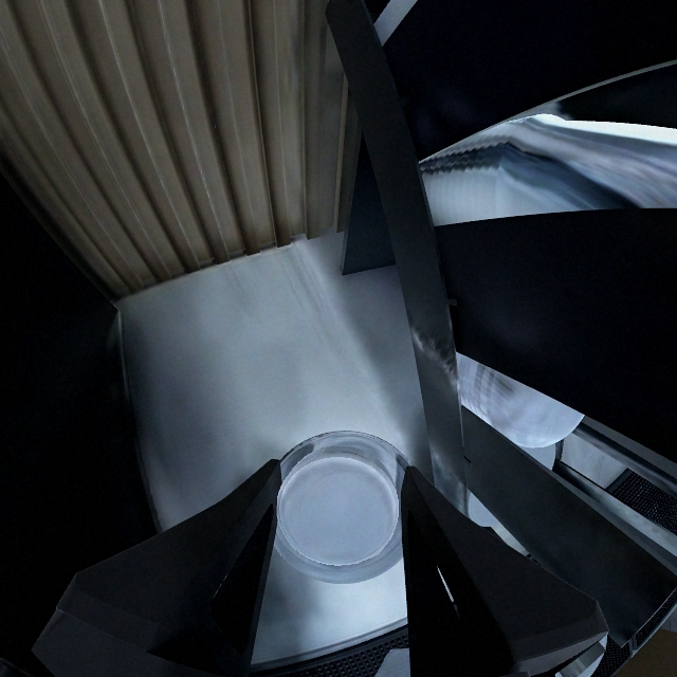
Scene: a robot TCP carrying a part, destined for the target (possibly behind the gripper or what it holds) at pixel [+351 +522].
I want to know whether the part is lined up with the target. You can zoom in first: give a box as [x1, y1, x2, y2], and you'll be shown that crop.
[240, 370, 460, 590]
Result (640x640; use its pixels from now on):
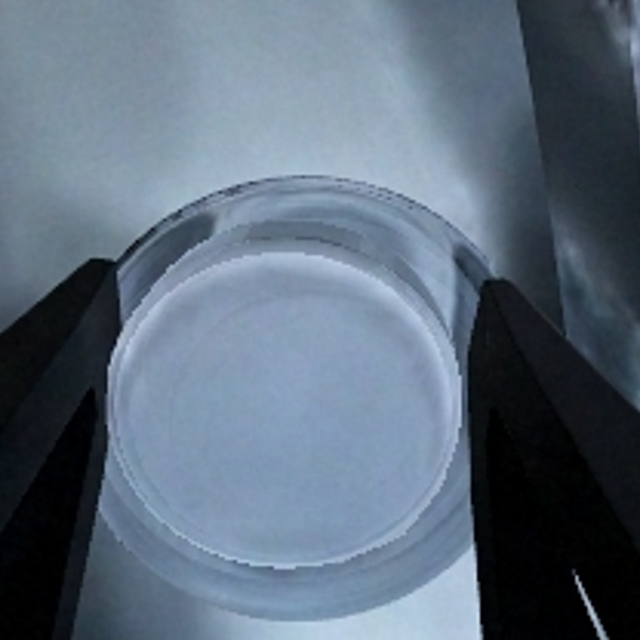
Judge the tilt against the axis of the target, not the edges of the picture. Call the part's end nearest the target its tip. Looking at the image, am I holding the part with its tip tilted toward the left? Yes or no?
No
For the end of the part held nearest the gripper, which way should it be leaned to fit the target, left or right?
right
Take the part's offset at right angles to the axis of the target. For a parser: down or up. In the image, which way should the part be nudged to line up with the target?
down
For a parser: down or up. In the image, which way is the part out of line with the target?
up
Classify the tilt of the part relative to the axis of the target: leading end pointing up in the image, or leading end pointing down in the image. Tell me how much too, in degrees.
7.4 degrees up
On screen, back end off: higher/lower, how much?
Lower, 7.4°
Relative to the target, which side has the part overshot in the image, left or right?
Left
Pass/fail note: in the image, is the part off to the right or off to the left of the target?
Off to the left
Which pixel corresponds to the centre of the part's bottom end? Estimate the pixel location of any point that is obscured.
[291, 377]
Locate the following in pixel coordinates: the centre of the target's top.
[323, 441]
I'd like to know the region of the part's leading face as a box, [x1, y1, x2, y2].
[124, 217, 456, 527]
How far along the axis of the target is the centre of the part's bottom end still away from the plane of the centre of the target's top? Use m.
Hard to tell when looking along the axis: roughly 0.0000 to 0.0150 m. A side view would help.
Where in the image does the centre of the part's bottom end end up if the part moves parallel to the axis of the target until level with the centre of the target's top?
[286, 371]
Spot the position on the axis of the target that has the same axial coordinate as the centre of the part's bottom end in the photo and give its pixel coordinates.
[331, 452]
